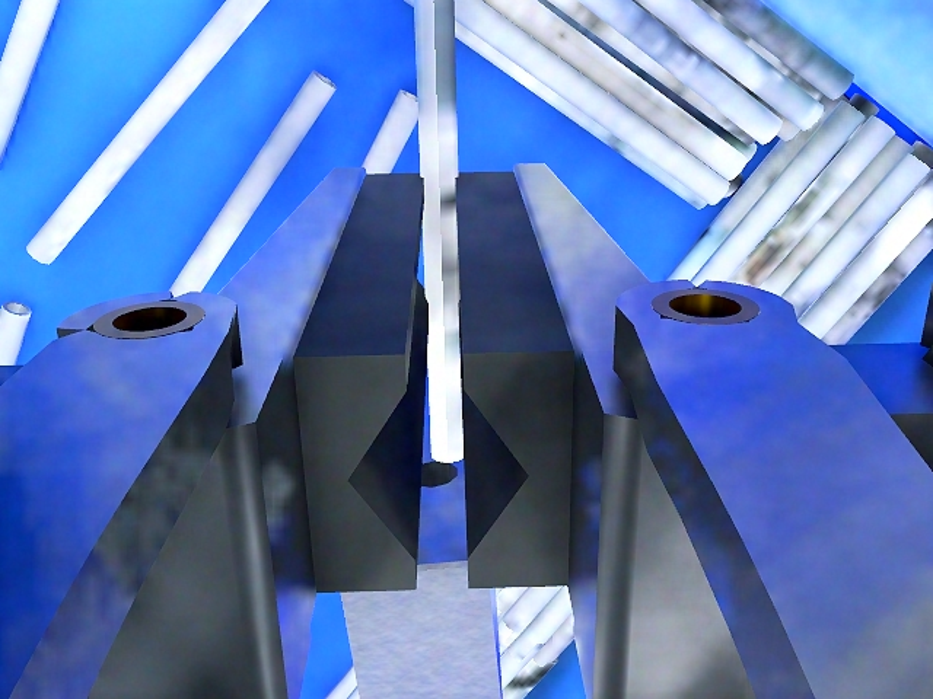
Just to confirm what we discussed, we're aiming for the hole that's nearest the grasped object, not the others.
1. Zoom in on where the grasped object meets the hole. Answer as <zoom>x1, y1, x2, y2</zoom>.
<zoom>320, 250, 590, 520</zoom>
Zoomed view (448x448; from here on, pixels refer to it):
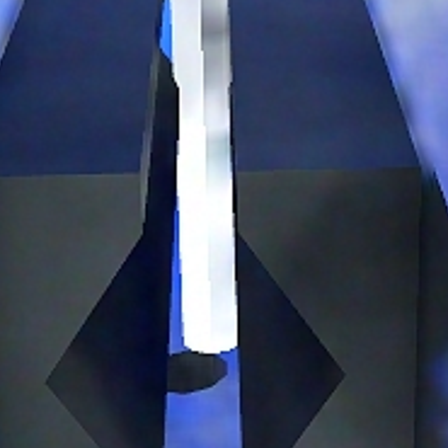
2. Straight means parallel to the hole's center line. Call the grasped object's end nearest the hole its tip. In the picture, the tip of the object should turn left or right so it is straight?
right
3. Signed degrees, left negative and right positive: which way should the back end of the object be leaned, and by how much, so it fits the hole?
-4°
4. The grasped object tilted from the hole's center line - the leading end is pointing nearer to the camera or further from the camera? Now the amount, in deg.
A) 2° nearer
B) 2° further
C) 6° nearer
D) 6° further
A
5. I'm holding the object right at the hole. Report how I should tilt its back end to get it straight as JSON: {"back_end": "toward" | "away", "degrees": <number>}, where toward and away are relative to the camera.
{"back_end": "toward", "degrees": 2}
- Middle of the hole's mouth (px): (186,371)
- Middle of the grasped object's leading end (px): (212,339)
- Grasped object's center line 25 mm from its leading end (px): (202,61)
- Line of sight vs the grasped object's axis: 62°
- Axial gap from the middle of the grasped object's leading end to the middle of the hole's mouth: 3 mm
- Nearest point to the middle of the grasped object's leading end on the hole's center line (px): (182,340)
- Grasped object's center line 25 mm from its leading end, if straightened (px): (180,66)
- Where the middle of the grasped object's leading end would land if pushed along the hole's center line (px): (215,370)
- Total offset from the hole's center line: 3 mm
